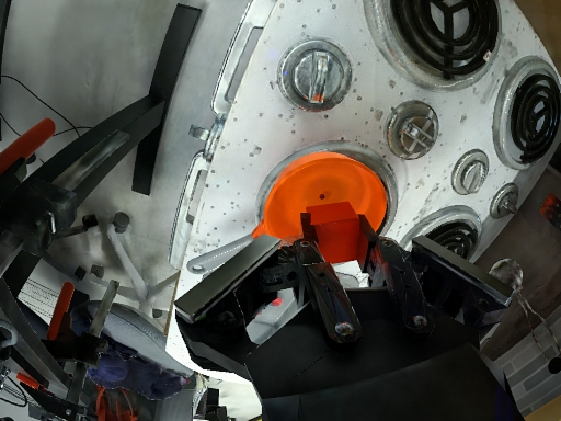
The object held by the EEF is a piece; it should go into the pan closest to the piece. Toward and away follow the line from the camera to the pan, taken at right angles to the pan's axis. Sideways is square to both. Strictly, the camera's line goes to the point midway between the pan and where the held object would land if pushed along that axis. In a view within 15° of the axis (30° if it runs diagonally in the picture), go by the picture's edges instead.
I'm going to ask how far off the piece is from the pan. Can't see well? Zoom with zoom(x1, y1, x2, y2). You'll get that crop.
zoom(190, 90, 400, 300)
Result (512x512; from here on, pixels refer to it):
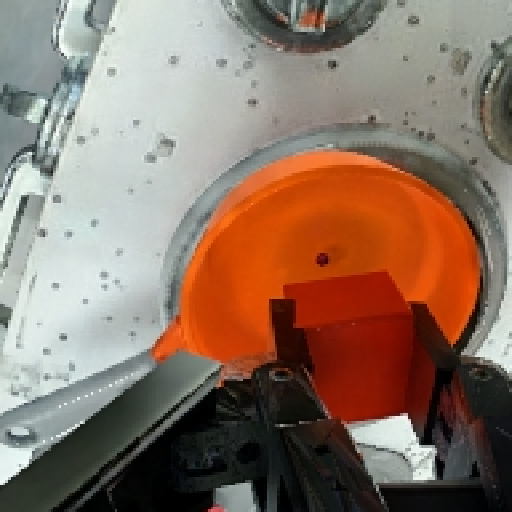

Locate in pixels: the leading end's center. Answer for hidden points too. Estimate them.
[339, 323]

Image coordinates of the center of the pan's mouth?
[335, 306]

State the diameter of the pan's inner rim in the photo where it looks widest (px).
288 px

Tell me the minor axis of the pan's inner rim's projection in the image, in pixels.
225 px

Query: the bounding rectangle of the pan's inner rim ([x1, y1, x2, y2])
[189, 174, 470, 408]

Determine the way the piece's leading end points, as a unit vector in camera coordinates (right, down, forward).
[0.02, -0.39, 0.92]

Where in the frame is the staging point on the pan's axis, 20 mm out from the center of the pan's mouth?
[350, 350]

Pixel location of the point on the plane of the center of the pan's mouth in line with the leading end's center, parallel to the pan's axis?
[334, 307]

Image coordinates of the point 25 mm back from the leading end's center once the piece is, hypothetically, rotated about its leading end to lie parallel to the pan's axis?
[360, 384]

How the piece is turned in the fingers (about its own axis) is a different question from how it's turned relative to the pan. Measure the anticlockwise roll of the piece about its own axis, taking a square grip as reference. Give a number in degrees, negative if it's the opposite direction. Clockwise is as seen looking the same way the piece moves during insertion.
+10

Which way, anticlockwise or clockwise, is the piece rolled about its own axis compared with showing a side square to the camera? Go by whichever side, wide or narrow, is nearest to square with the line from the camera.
clockwise

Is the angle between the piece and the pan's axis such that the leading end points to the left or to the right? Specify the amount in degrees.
0°

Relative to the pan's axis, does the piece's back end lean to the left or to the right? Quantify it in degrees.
0°

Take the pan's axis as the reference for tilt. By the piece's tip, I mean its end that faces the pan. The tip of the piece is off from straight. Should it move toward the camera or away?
toward

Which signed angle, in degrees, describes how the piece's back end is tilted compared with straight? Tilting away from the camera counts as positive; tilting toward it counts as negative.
-13°

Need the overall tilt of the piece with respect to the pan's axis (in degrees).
13°
